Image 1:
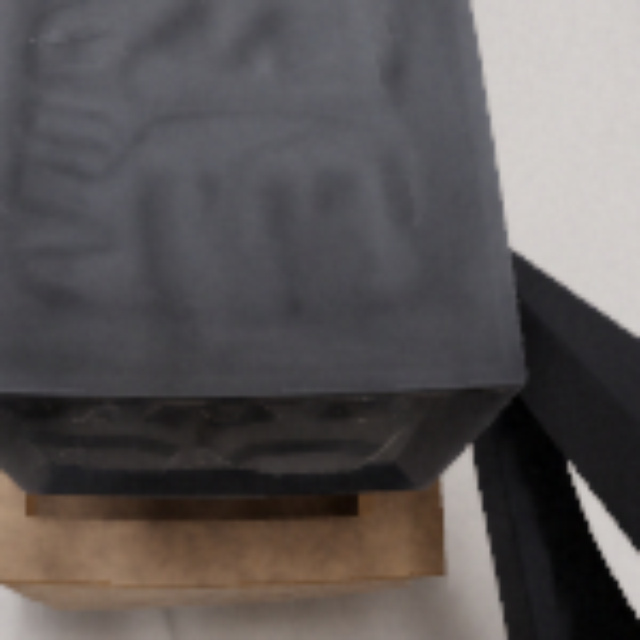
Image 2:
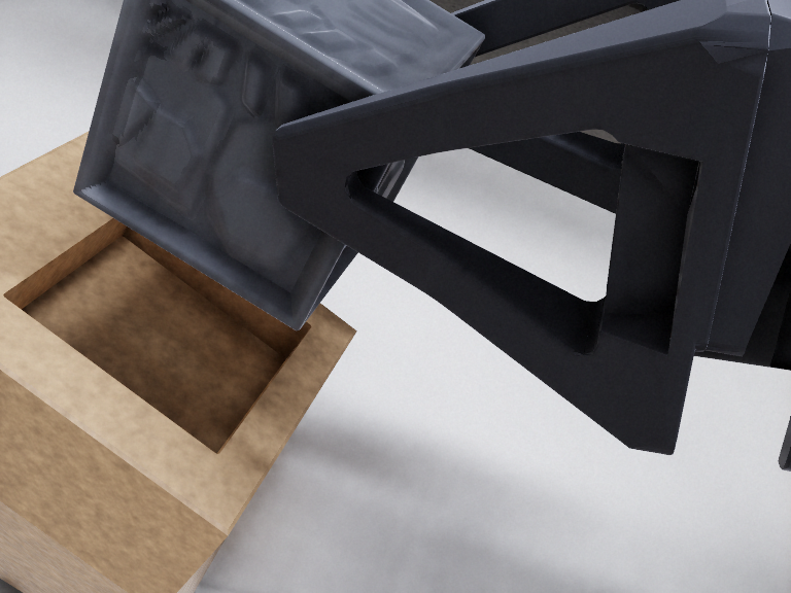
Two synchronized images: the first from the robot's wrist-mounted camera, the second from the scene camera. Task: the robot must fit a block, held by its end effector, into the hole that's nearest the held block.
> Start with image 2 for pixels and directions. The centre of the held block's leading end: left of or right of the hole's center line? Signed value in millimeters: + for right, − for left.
0.0

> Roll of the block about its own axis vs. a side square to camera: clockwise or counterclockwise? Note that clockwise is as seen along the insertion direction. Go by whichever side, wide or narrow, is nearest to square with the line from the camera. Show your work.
Across its leading end, its midline runs from (144, 146) to (345, 270)
Square to the camera, that would run from (130, 159) to (352, 254)
So it's rolled about 15° clockwise
Final answer: Clockwise

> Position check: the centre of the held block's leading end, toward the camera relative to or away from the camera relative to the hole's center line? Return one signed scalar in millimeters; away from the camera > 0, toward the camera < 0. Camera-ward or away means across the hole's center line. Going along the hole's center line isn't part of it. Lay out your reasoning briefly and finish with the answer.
Leading end at (244, 208), hole at (176, 312)
Gap along the axis ≈ 34.9 mm
Pushed straight in, it lands at (180, 306)
Its miss has a component of 7.2 px away from the camera
Scale that way ≈ 2.71 px/mm
Offset = 7.2 / 2.71 = 2.7 mm
Final answer: 2.7

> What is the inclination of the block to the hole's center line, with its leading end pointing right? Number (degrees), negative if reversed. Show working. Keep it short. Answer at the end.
Leading end at (244, 208)
50 mm back along its center line: (327, 12)
If it were straight, that would be at (361, 29)
The difference has a component of 36.9 px left
At about 5.3 px/mm, that's 36.9 / 5.3 = 7.0 mm
Its tail end leans asin(7.0 / 50) = 8° that way, so its leading end points right
Final answer: 8

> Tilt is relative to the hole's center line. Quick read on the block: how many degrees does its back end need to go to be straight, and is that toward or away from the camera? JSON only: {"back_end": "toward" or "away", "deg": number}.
{"back_end": "away", "deg": 2}

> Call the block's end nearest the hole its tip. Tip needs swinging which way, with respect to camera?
Toward the camera.
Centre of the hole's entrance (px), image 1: (198, 354)
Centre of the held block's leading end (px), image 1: (224, 311)
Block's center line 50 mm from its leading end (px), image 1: (219, 143)
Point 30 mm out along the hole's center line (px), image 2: (231, 228)
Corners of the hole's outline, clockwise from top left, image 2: (1, 295), (142, 197), (312, 326), (218, 455)
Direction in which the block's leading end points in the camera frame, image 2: [-0.42, 0.69, 0.59]
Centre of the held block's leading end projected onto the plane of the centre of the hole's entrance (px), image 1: (214, 352)
